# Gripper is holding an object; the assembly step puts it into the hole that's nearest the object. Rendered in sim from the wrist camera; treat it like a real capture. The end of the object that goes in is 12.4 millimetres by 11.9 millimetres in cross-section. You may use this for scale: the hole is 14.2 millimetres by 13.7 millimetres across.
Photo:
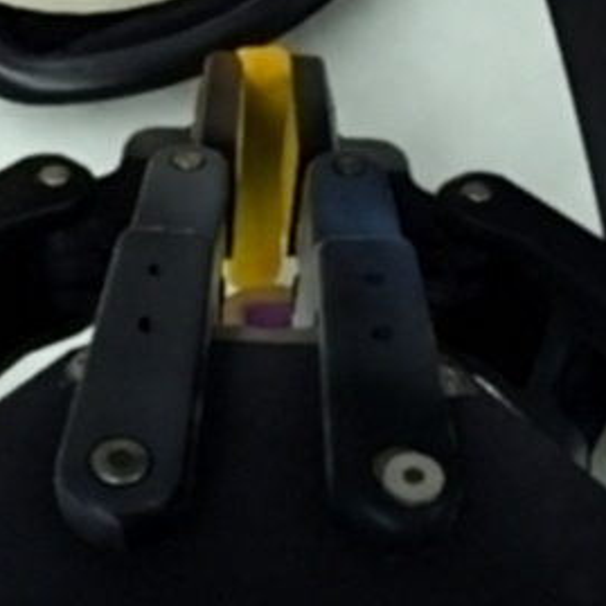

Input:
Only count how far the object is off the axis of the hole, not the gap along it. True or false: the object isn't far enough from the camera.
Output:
True
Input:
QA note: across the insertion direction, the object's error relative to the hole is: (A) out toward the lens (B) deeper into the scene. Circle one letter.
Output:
A
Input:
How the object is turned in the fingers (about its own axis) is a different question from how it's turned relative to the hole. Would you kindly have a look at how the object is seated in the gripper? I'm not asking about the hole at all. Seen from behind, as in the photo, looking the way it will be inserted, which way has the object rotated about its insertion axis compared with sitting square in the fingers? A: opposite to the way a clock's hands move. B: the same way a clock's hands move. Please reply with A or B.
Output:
A
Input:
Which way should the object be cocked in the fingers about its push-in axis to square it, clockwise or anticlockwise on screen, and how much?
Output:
clockwise, 14°
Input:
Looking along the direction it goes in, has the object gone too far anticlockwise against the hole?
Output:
Yes
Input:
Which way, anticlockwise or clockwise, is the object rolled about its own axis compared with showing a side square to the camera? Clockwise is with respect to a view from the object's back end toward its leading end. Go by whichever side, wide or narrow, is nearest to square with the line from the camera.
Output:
anticlockwise
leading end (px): (249, 274)
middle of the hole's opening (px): (274, 324)
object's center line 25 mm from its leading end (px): (256, 182)
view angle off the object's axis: 49°
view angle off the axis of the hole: 45°
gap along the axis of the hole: 19 mm
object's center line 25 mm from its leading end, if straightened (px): (257, 182)
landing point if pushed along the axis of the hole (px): (243, 335)
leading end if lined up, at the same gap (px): (282, 264)
